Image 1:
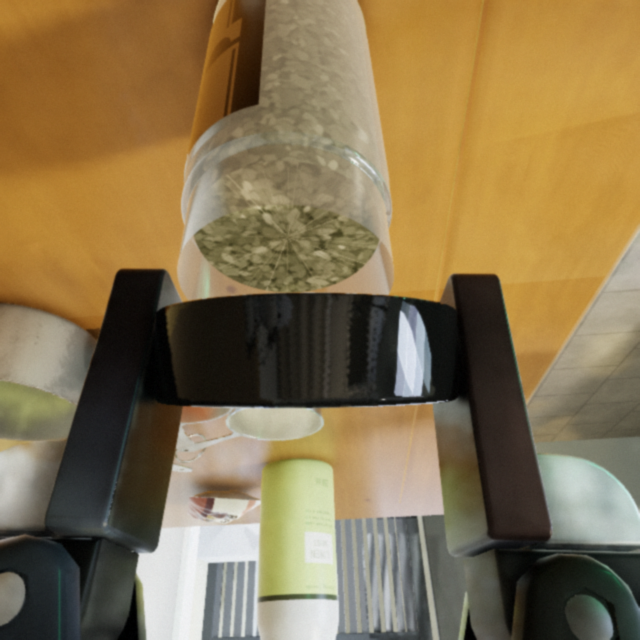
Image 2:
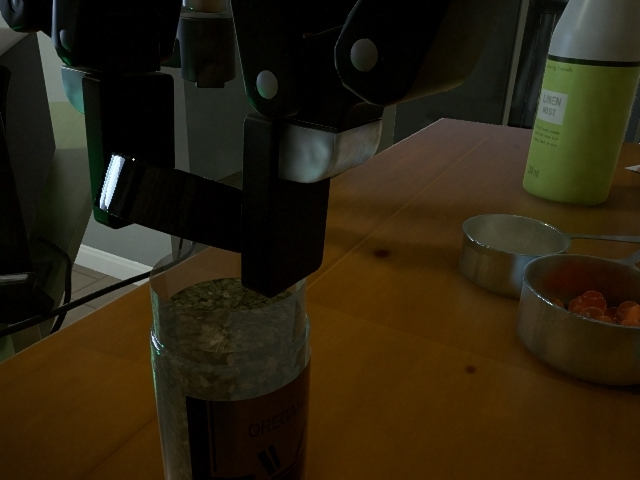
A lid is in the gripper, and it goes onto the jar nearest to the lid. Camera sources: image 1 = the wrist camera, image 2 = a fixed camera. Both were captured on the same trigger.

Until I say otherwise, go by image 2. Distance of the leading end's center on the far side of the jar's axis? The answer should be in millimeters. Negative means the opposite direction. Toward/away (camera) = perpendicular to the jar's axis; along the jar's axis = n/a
-2.9
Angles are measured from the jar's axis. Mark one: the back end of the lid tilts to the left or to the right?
right
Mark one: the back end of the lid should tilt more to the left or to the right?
left
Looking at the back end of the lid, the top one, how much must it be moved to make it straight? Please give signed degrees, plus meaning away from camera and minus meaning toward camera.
-19°
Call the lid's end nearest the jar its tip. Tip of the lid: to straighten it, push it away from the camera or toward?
Away
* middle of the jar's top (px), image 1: (287, 237)
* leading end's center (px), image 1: (307, 316)
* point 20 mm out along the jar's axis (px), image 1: (286, 321)
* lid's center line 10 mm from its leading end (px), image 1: (308, 381)
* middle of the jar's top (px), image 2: (231, 310)
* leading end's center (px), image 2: (192, 231)
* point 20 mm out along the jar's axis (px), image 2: (228, 241)
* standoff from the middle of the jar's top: 24.4 mm
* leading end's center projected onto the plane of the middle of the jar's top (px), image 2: (198, 319)
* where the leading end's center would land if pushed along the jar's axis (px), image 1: (305, 206)
